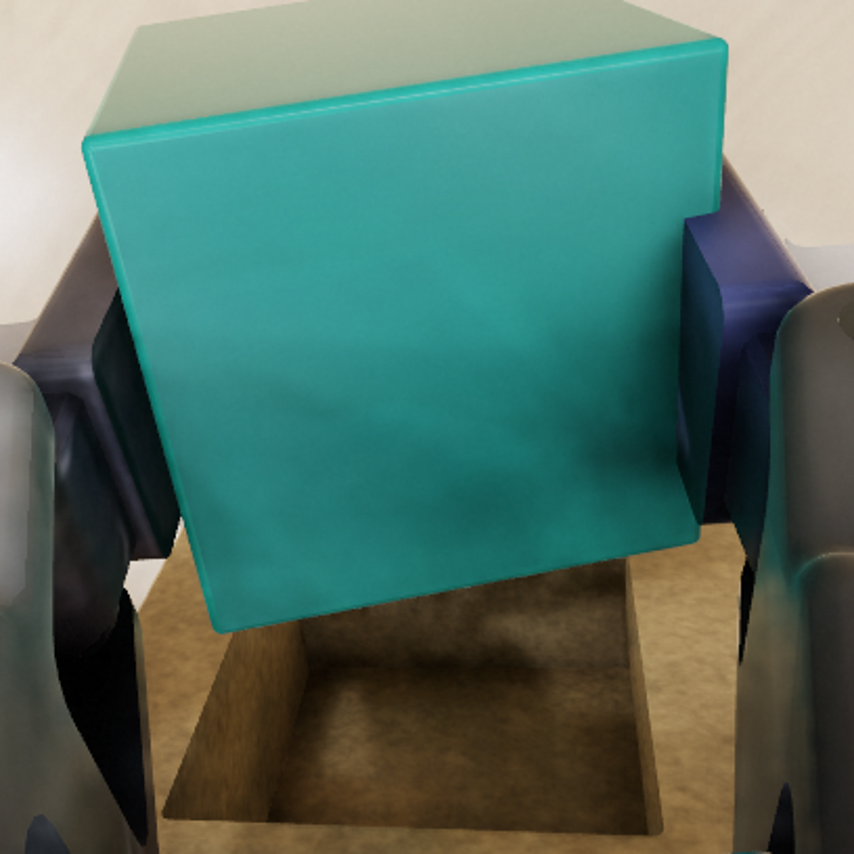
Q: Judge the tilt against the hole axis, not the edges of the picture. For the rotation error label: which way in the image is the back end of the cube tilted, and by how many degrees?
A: Right, 2°

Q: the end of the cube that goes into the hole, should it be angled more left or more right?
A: right

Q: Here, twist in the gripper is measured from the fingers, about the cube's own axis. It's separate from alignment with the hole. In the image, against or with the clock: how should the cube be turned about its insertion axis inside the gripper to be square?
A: with the clock

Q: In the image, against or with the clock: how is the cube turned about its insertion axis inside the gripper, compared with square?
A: against the clock

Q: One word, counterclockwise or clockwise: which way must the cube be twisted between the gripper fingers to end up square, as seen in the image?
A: clockwise

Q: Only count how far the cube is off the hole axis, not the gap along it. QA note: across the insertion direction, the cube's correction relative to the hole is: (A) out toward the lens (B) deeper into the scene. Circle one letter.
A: A

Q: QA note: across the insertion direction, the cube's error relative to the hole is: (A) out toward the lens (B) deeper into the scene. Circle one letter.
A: B

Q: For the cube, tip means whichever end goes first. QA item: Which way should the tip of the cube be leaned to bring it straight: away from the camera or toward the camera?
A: The tip should be leaned 4° toward the camera.

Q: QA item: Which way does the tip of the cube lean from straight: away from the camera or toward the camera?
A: The tip leans 4° away from the camera.

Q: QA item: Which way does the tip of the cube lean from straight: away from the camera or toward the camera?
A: The tip leans 4° away from the camera.

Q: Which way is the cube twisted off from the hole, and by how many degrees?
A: Counterclockwise, 16°

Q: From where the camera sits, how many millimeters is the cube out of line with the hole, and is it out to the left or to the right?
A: 2.4 mm, to the right

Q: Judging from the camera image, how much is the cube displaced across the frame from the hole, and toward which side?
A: 2.4 mm toward the right
